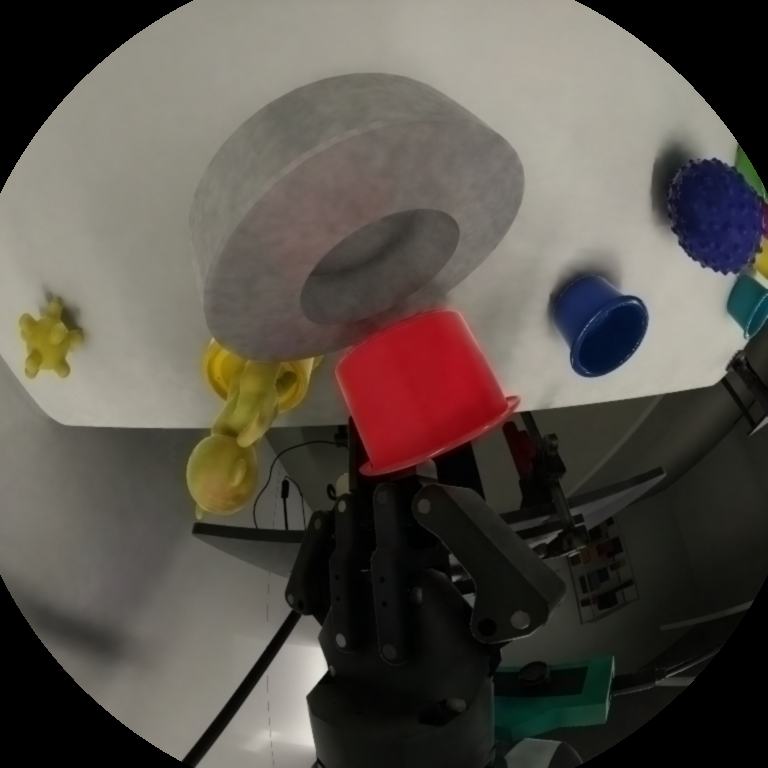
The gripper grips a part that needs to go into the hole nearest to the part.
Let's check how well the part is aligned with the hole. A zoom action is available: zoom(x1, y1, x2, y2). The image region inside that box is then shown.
zoom(130, 90, 550, 510)
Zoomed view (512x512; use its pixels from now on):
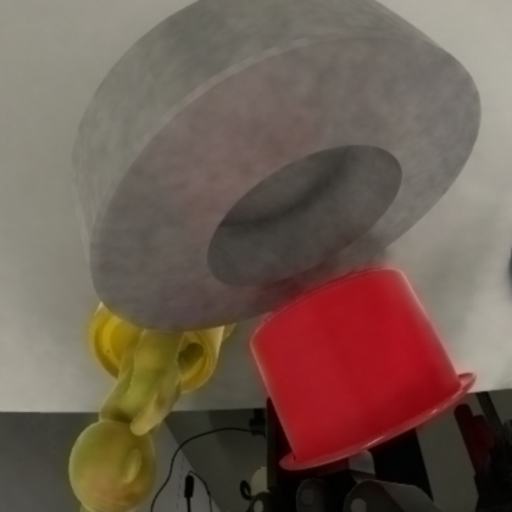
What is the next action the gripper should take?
Tilt the part's tail end 4° to the right, pivoting on its leading end. Shift the part 8 mm to the right and 27 mm nearer to the camera. Then slide it straight in.
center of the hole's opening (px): (310, 225)
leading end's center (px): (325, 306)
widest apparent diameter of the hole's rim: 218 px
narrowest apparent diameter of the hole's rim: 102 px
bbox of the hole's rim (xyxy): [207, 145, 401, 286]
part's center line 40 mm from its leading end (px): (375, 414)
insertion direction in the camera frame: [-0.47, -0.87, 0.14]
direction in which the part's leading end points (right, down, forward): [-0.41, -0.90, 0.11]
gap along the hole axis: 16 mm
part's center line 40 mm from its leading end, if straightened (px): (383, 411)
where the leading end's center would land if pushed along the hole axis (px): (304, 268)
